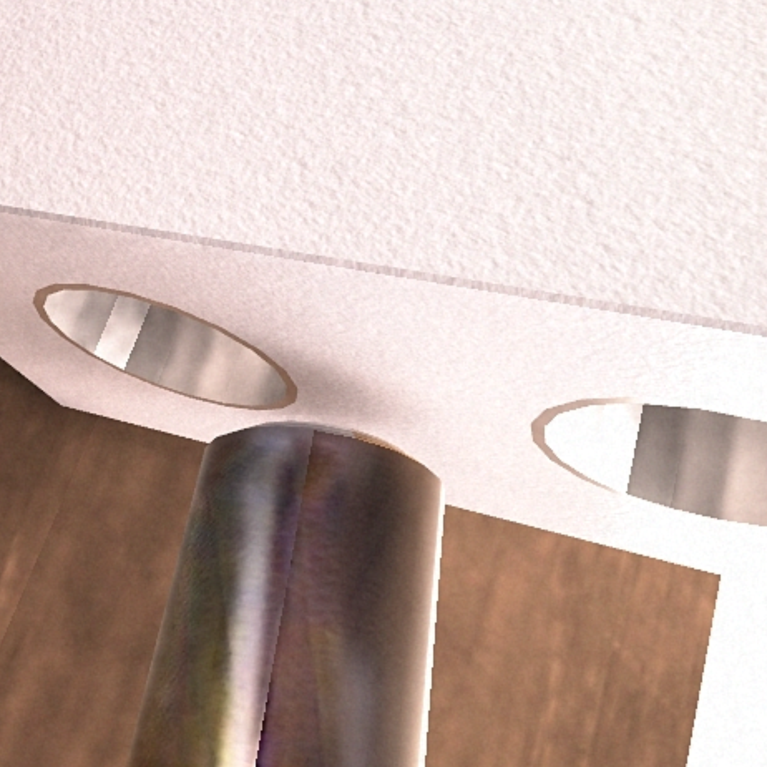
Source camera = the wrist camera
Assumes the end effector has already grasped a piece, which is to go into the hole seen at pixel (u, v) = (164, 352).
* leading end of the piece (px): (325, 456)
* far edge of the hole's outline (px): (163, 386)
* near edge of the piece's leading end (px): (347, 420)
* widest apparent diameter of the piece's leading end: 206 px
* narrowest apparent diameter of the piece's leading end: 70 px
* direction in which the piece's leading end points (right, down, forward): [0.19, -0.87, 0.46]
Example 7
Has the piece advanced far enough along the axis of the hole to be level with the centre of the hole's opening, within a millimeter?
no
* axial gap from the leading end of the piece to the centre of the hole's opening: 0.94 cm
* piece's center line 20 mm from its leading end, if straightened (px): (283, 590)
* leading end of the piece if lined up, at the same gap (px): (143, 406)
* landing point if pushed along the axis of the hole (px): (344, 397)
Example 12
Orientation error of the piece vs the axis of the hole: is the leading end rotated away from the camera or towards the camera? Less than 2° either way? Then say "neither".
away
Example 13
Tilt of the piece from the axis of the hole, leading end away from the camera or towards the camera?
away
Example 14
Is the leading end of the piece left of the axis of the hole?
no
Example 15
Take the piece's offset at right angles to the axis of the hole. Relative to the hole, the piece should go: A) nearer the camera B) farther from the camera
B
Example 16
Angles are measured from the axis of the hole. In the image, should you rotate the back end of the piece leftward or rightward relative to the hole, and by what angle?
Leftward, 7°
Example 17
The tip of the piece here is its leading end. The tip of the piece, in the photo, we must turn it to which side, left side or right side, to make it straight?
right
